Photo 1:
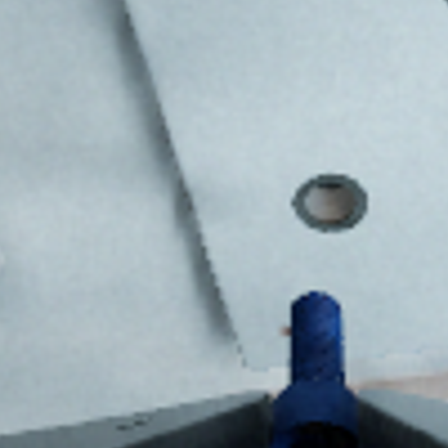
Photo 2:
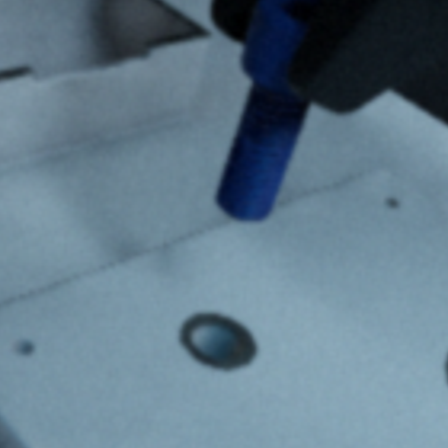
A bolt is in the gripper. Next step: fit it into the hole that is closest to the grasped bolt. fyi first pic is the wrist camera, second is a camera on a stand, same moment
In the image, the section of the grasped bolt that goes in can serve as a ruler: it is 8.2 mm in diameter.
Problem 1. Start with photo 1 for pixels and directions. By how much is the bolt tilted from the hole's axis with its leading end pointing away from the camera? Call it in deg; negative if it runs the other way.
1

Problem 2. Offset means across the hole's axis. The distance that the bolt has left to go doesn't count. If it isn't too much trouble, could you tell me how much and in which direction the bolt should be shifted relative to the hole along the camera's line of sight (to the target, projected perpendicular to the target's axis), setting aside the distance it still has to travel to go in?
1.9 mm toward the camera

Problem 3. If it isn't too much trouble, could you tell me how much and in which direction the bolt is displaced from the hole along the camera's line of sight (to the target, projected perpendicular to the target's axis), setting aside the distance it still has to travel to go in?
1.9 mm away from the camera

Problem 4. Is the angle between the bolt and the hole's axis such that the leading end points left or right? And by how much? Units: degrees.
0°
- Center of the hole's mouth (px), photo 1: [330, 203]
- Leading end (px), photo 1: [316, 310]
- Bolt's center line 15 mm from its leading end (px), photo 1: [316, 380]
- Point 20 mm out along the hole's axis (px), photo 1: [331, 280]
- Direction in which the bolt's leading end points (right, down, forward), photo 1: [0.07, -0.71, 0.70]
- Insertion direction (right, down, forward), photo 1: [0.07, -0.72, 0.69]
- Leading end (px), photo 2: [242, 206]
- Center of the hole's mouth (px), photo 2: [218, 340]
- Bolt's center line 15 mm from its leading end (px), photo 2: [274, 112]
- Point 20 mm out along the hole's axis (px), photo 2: [252, 241]
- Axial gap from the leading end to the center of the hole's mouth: 25.0 mm
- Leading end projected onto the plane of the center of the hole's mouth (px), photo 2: [201, 333]
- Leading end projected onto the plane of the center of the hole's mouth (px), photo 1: [316, 212]
